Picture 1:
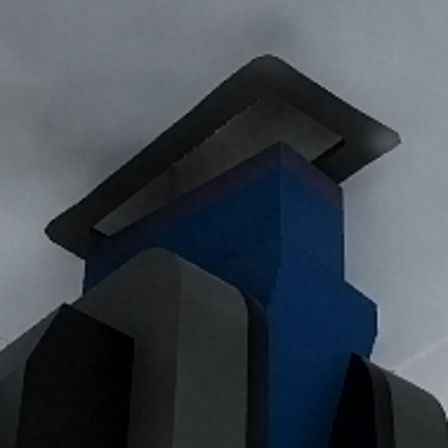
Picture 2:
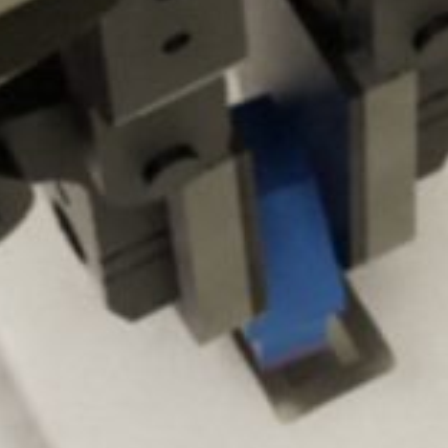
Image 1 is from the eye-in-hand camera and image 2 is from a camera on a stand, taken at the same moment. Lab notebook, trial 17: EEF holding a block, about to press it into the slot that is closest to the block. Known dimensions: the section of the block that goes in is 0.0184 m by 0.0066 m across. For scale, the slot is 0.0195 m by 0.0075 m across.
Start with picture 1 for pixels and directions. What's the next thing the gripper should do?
Roll the block 7 degrees counterclockwise, as seen from its tail end. Shift the block 1.9 mm towards the camera. Then guide it straight in.
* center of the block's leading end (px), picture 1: x=211, y=219
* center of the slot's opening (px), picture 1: x=213, y=188
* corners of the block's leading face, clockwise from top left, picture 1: x=85, y=249, x=281, y=139, x=344, y=188, x=149, y=291
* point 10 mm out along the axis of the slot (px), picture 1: x=210, y=303
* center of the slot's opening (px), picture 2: x=279, y=290
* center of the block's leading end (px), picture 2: x=260, y=277
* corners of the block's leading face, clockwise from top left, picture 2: x=194, y=208, x=259, y=185, x=328, y=348, x=262, y=371
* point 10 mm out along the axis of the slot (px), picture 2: x=276, y=244
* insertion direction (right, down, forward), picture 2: [-0.01, 0.46, 0.89]
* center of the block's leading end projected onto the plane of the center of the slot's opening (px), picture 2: x=261, y=283
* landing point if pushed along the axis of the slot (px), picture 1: x=211, y=206
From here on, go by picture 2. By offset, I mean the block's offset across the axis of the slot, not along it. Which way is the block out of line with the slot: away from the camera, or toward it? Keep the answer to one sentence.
It is out of line away from the camera.
